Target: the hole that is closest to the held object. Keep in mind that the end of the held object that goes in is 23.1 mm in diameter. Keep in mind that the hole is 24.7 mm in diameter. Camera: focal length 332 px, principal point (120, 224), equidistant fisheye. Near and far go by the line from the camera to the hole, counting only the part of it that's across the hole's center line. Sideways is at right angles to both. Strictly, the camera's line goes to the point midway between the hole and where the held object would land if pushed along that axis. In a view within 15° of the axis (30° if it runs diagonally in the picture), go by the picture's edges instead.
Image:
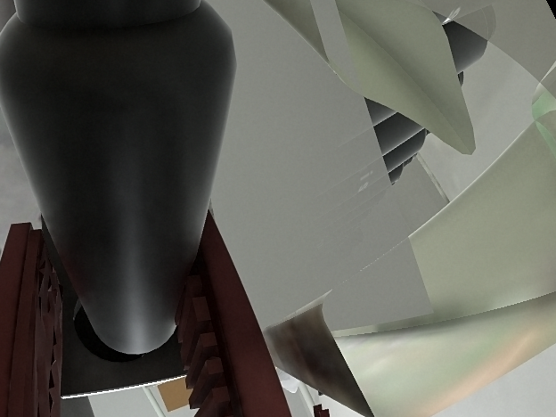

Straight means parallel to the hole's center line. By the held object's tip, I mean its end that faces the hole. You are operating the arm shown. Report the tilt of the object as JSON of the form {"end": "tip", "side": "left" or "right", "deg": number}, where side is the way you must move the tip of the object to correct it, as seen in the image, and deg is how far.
{"end": "tip", "side": "left", "deg": 12}
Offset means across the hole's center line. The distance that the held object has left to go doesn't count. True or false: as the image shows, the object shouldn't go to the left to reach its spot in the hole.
False
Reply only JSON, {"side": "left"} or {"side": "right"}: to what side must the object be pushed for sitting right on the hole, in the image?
{"side": "left"}
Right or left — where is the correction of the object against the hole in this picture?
Left
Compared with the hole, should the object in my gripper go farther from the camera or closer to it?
It should go closer to the camera.
